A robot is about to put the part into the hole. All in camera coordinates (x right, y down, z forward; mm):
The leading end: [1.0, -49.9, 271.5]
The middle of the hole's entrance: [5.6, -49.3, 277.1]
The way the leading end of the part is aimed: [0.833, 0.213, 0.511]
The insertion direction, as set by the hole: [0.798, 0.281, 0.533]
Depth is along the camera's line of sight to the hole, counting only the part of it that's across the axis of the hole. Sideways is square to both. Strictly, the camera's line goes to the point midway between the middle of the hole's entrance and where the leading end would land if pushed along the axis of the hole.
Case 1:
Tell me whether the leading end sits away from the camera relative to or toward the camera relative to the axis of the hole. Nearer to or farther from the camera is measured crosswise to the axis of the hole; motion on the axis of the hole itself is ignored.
Toward
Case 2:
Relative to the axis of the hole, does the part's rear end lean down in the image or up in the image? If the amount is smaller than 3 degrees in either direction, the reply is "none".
Down
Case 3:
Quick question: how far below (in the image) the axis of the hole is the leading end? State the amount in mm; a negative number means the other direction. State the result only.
0.4
